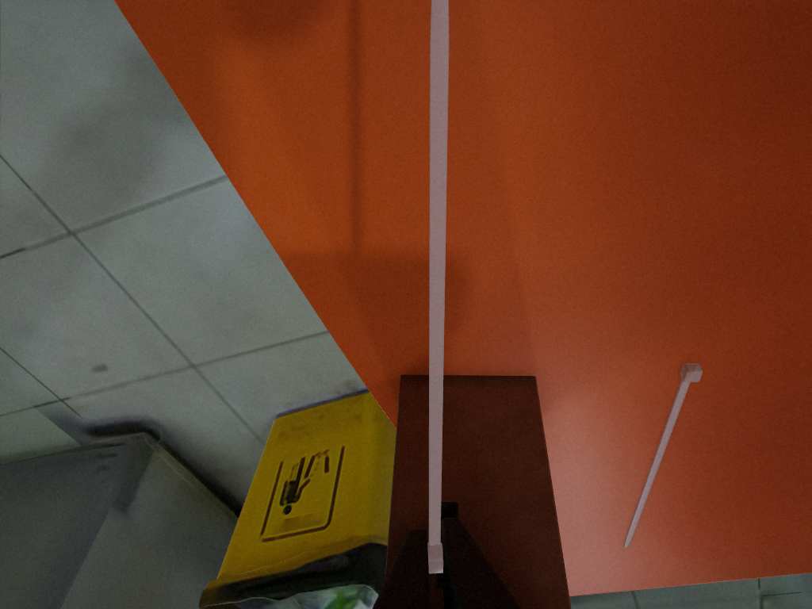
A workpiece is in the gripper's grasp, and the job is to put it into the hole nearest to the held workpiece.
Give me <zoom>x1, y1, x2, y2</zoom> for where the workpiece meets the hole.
<zoom>330, 409, 530, 609</zoom>
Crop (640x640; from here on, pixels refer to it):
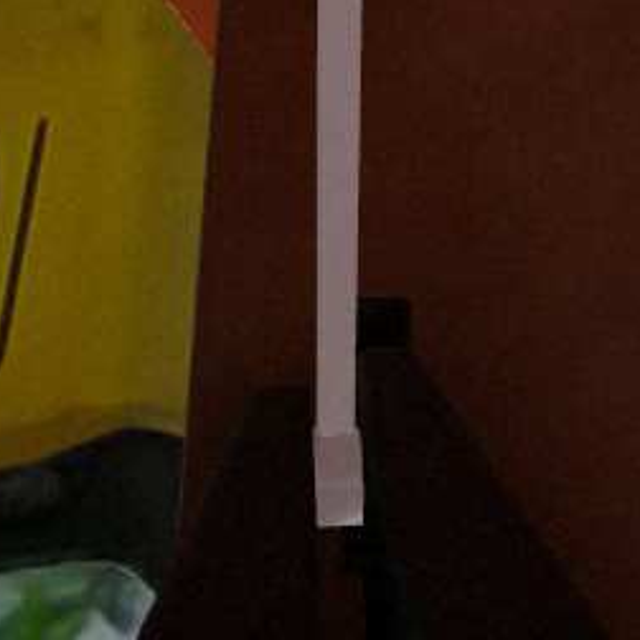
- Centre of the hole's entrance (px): [374, 542]
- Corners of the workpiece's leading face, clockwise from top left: [298, 485], [369, 482], [374, 531], [301, 534]
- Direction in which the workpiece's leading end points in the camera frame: [0.02, 0.87, 0.49]
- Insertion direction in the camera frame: [0.04, 0.75, 0.66]
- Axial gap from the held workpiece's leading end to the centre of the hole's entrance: 11.3 mm
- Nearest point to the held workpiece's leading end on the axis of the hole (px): [375, 457]
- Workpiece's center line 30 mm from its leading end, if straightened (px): [328, 216]
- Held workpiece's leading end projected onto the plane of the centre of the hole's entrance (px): [337, 592]
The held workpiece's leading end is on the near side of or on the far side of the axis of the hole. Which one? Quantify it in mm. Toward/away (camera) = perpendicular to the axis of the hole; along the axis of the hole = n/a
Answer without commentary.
Near side, 3.0 mm
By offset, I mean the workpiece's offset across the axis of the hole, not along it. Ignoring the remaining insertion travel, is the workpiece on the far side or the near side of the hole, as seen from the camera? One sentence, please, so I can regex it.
It is on the near side.
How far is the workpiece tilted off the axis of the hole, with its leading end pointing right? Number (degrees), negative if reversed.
-1
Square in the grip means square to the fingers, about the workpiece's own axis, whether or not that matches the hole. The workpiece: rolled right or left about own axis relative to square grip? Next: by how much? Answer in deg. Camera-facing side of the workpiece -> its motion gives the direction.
Right, 2 deg
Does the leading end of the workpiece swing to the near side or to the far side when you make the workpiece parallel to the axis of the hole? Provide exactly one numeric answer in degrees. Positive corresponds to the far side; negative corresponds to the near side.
+12
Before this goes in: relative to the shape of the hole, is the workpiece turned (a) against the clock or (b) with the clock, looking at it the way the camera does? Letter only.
a
